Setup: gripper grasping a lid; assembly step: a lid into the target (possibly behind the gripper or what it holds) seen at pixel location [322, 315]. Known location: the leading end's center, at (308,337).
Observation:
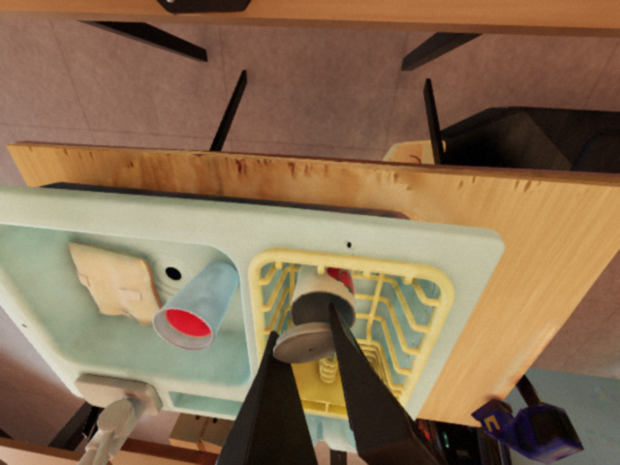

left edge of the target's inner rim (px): (291,311)
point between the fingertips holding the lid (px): (306,321)
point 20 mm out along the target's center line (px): (320,341)
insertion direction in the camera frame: [0.11, -0.47, 0.88]
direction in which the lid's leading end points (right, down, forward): [-0.17, -0.66, 0.73]
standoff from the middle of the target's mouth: 10.5 mm
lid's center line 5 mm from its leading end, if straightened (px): (307,344)
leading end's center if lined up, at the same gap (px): (321,328)
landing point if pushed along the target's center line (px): (309,324)
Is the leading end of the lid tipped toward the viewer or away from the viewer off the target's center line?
toward
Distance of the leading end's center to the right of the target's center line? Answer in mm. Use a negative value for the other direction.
-7.7
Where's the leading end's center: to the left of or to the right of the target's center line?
left
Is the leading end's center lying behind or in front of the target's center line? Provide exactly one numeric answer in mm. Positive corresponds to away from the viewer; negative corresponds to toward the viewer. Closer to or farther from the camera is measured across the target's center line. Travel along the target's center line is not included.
10.6
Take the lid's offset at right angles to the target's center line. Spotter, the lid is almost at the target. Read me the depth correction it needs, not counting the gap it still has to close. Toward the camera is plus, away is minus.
+10.6 mm
